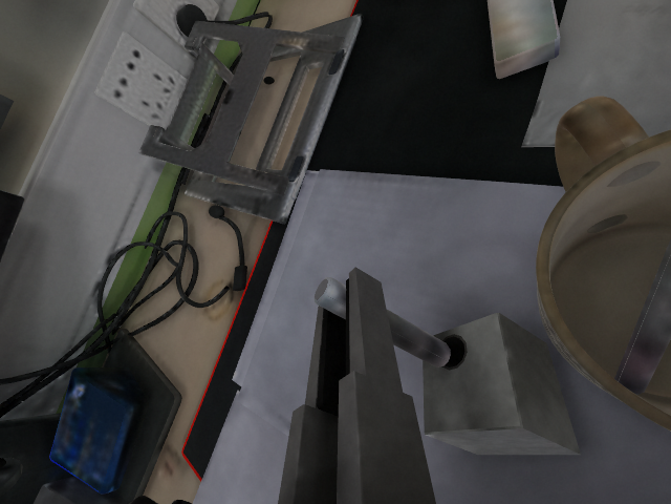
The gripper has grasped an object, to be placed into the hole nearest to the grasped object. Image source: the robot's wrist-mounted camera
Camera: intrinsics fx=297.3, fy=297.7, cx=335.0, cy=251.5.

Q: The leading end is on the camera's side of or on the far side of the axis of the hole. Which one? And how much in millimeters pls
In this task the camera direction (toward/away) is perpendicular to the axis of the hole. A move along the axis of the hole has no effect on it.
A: 0.6 mm to the camera's side
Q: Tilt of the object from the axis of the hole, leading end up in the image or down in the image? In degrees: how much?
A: 1° down
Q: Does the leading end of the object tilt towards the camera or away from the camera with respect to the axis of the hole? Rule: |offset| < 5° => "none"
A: none
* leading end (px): (441, 355)
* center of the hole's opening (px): (451, 351)
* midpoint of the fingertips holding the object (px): (348, 294)
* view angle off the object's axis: 45°
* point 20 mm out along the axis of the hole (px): (420, 335)
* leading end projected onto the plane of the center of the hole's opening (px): (449, 359)
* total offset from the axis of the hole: 3.8 mm
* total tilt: 1°
